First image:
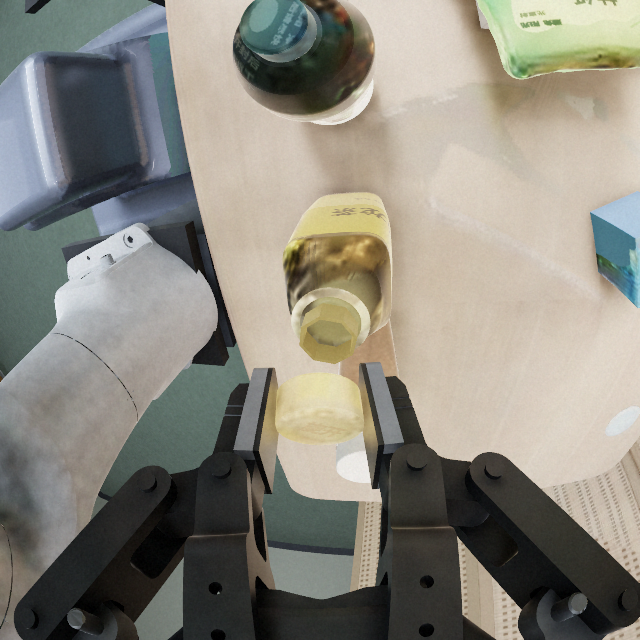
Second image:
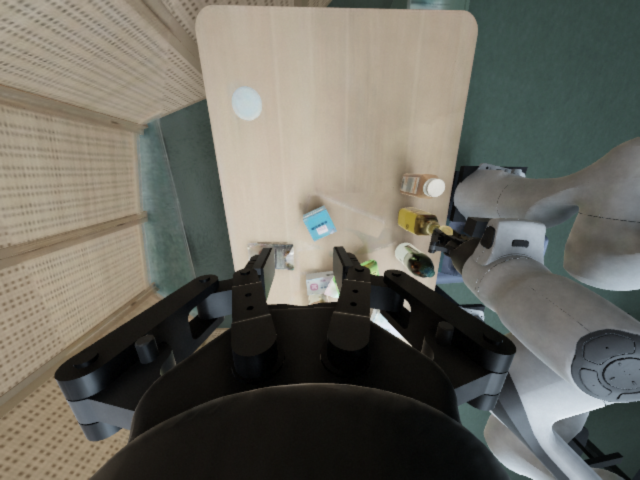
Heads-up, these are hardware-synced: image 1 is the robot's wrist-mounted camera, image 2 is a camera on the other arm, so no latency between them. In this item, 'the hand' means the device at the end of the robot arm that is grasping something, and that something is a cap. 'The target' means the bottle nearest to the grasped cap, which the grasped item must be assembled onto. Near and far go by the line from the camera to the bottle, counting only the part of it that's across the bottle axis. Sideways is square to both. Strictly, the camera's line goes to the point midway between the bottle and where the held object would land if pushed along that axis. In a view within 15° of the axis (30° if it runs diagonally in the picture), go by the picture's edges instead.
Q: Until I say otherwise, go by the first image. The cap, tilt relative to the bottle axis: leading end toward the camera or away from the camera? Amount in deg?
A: toward, 10°
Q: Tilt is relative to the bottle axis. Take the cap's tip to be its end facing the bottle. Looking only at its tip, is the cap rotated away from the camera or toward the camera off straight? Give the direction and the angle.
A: Toward the camera, 10°
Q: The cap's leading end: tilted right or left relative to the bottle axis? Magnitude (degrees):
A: left, 10°
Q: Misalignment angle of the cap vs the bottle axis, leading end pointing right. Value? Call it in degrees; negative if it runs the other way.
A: -10
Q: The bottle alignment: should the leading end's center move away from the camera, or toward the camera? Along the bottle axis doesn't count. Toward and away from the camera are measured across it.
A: toward
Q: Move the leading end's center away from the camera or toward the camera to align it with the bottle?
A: toward
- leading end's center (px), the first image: (318, 394)
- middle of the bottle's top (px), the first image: (327, 341)
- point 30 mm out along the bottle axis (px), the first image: (316, 394)
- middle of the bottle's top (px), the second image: (436, 230)
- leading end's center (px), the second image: (443, 231)
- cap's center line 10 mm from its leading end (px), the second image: (445, 232)
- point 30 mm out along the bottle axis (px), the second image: (444, 233)
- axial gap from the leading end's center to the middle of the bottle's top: 26.9 mm
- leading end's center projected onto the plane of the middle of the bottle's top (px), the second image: (436, 228)
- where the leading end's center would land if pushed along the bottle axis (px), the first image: (327, 347)
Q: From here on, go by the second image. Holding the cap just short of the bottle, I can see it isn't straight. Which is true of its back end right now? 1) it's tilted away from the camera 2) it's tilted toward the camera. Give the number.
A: 2
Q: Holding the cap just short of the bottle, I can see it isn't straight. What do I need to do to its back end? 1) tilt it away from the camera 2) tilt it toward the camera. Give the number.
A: 1
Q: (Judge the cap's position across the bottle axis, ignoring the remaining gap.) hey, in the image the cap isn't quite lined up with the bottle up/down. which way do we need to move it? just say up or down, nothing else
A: down
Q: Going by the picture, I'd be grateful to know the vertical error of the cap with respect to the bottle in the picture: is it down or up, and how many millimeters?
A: Up, 3.1 mm
